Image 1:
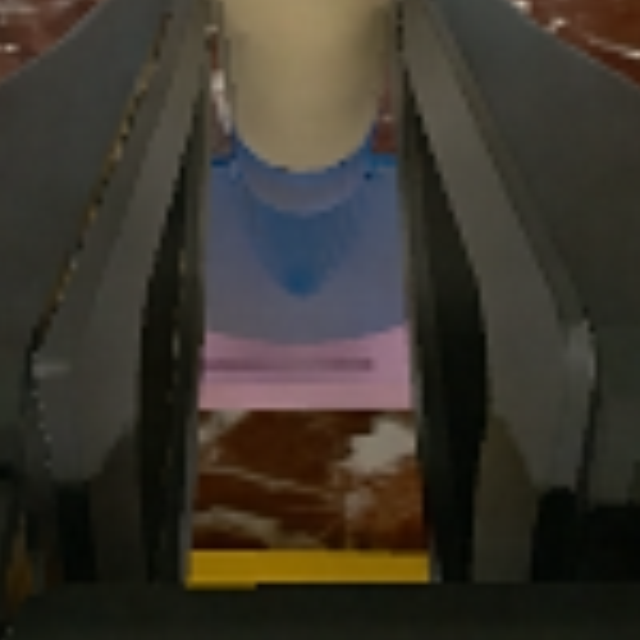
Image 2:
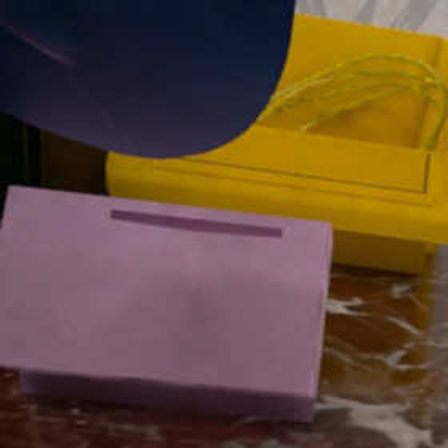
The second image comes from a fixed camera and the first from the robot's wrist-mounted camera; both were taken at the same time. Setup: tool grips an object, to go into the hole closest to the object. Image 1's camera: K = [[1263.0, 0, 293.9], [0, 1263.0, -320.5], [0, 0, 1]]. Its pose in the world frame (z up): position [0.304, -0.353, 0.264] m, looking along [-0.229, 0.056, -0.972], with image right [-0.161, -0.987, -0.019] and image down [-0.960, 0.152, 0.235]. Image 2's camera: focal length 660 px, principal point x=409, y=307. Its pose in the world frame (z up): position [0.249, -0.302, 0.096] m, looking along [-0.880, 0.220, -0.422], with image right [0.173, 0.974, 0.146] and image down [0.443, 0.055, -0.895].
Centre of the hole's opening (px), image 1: x=286, y=363
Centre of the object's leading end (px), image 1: x=299, y=340
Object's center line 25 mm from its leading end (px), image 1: x=300, y=303
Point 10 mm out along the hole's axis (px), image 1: x=285, y=348
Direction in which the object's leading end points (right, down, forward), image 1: [0.00, 0.65, 0.76]
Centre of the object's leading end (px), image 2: x=143, y=155
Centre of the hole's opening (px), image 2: x=197, y=225
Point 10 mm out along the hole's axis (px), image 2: x=185, y=212
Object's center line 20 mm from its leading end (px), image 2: x=98, y=97
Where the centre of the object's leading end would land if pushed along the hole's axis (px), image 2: x=185, y=205
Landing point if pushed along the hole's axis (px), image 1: x=301, y=384

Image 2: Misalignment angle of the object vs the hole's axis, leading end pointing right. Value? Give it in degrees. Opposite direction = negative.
+0.7

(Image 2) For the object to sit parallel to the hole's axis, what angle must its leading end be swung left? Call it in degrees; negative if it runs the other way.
+0.7

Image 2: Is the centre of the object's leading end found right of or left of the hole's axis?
Left

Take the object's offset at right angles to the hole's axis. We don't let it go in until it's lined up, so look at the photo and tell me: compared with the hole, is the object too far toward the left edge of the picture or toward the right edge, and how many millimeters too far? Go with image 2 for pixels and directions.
Toward the left edge, 2.6 mm

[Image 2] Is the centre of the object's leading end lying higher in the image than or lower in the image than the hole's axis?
Higher

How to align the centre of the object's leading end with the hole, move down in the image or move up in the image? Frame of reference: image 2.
Down

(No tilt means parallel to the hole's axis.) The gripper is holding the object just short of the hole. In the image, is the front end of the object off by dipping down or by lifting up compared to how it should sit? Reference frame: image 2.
down

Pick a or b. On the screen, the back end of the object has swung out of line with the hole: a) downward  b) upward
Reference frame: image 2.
b
